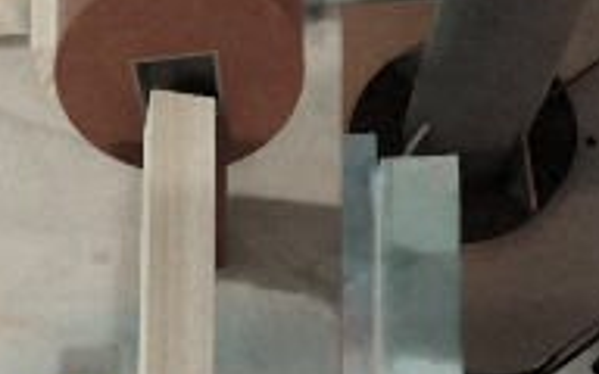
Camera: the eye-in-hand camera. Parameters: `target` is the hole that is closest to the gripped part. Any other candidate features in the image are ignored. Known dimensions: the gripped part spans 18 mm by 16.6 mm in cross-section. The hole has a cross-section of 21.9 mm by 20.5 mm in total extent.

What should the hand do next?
Twist the gripped part 18 degrees counterclockwise, as seen from its back end. Then guide it straight in.
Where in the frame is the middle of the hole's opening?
[178, 88]
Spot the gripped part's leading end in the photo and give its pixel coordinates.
[178, 115]
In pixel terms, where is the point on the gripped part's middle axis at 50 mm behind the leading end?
[176, 279]
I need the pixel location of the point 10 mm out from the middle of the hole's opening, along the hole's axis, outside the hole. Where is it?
[178, 120]
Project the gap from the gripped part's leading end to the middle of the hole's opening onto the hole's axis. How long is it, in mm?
8.3 mm
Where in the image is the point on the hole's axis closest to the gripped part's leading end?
[178, 115]
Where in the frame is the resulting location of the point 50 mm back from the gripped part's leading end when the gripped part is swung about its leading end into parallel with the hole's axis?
[177, 279]
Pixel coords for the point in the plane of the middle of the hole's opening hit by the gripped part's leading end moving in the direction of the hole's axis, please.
[179, 89]
